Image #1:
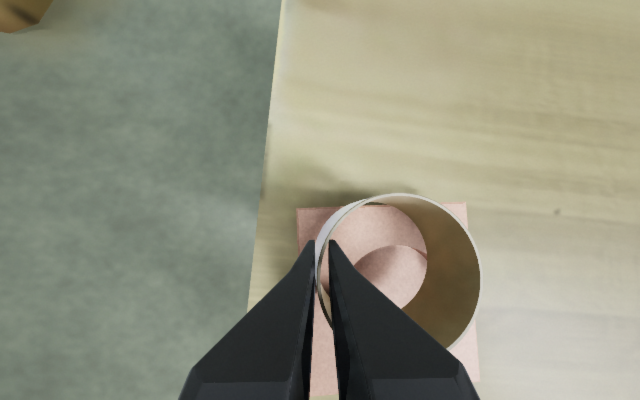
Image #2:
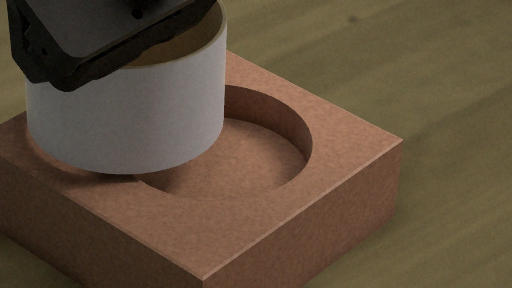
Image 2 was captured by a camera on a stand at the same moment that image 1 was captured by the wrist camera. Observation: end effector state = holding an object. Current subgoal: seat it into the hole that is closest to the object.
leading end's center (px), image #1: x=372, y=258
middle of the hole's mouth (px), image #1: x=397, y=304
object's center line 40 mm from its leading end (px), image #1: x=395, y=272
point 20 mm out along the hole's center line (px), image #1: x=410, y=318
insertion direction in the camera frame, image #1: [-0.05, 0.06, 1.00]
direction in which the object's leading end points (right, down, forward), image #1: [-0.06, 0.08, 1.00]
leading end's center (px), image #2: x=125, y=116
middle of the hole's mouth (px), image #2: x=212, y=138
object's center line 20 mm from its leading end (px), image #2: x=125, y=75
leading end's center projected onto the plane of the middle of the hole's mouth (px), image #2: x=125, y=123
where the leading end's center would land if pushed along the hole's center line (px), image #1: x=370, y=257
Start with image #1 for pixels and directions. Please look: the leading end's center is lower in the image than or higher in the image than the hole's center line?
higher
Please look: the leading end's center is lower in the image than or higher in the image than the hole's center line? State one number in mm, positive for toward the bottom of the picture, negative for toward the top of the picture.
-32
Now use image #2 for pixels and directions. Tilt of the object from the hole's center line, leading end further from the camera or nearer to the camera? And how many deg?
nearer, 0.8°
